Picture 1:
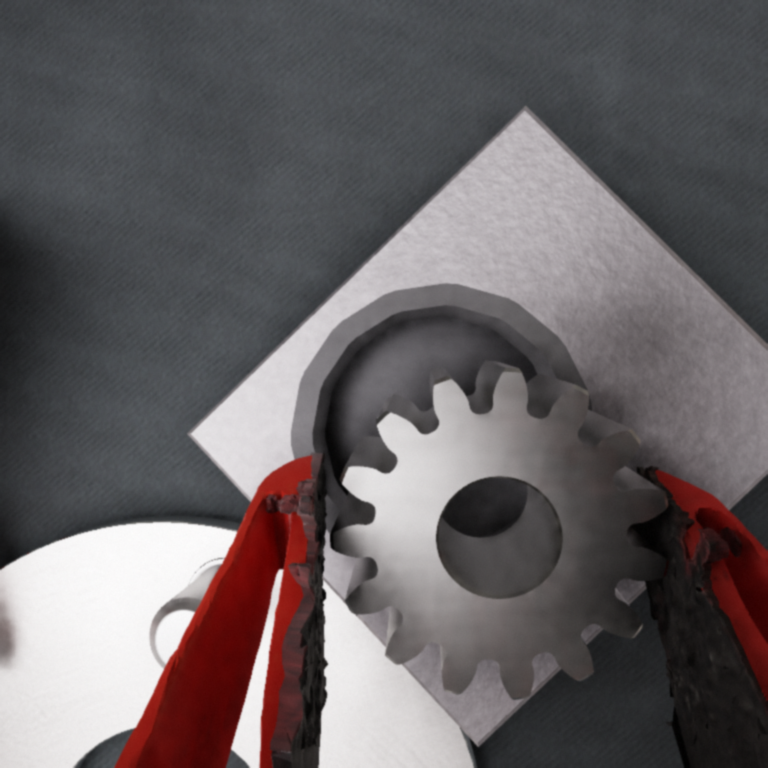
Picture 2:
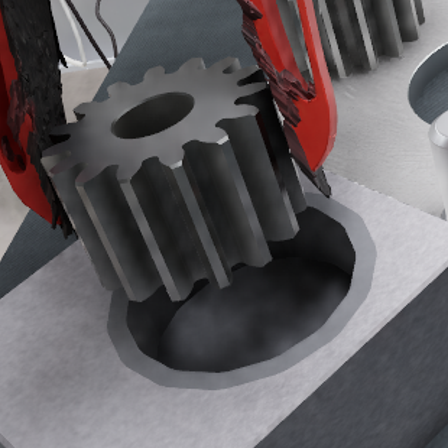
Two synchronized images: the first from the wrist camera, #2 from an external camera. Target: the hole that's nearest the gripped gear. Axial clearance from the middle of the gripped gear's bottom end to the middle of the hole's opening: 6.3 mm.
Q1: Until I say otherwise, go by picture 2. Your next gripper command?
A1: Swing the gripped gear's back end 6° nearer to the camera, pivoting on its leading end. Move the gripped gear 2.9 mm to the right and 10.5 mm nearer to the camera. Then push it straight in.
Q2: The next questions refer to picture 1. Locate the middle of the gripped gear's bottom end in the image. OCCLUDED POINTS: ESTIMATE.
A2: (480, 491)
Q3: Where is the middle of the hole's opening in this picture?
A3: (440, 434)
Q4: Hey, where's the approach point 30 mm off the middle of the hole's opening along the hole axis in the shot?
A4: (447, 444)
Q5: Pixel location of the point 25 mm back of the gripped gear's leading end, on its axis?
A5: (498, 536)
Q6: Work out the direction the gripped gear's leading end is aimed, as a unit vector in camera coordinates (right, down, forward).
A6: [0.05, -0.07, 1.00]
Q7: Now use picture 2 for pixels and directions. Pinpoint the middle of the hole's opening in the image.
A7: (238, 280)
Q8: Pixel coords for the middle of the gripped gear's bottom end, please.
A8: (199, 231)
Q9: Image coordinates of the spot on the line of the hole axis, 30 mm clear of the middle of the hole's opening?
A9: (183, 153)
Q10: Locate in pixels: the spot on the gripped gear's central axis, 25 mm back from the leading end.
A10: (153, 117)
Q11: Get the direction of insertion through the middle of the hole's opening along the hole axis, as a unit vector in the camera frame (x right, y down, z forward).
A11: [0.29, 0.72, 0.63]
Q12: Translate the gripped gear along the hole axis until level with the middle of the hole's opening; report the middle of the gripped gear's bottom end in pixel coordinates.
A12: (210, 255)
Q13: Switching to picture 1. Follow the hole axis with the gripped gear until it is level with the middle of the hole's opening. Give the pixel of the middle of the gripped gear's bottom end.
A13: (477, 486)
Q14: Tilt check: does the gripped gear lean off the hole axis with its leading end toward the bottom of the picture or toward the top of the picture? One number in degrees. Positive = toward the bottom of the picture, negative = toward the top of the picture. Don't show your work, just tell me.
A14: -6
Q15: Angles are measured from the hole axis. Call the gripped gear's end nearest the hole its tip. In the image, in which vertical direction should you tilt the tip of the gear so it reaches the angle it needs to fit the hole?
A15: Down
